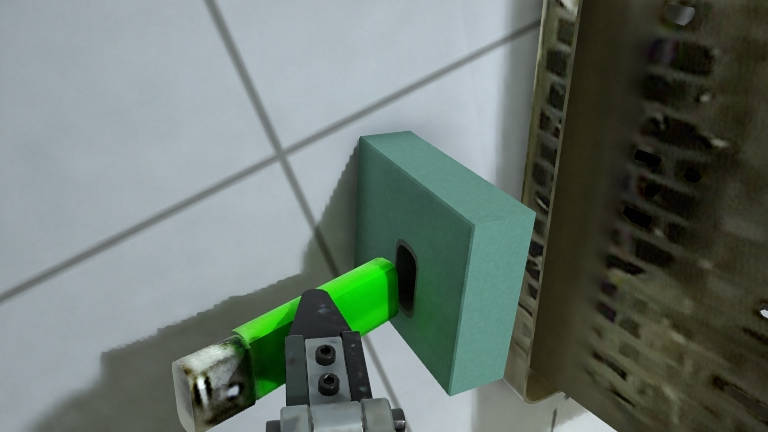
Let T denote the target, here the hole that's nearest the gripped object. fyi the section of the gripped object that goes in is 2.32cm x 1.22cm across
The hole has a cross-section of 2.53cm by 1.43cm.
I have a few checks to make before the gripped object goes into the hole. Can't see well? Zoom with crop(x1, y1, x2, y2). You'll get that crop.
crop(120, 92, 460, 432)
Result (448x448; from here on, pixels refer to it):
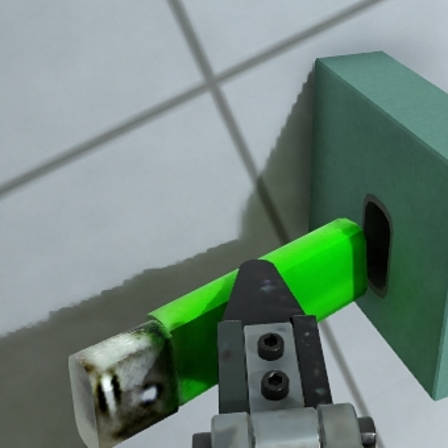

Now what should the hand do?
Tilt the gripped object's rear end 11° up in the image and 13° farther from the camera, pivoting on its leading end. Roll it 6° clockwise, as seen from its rear end. Move the gripped object 1 mm up in the image and 5 mm closer to the camera. Then push it straight in.

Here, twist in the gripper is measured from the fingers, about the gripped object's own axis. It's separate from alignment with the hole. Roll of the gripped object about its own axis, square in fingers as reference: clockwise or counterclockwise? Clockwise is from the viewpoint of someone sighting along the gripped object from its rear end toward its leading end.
Counterclockwise
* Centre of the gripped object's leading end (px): (351, 256)
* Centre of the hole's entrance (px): (375, 246)
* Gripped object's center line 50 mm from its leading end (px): (201, 335)
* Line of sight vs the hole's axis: 64°
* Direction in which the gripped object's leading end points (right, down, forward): [0.72, -0.30, 0.62]
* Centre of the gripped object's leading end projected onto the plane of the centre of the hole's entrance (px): (369, 252)
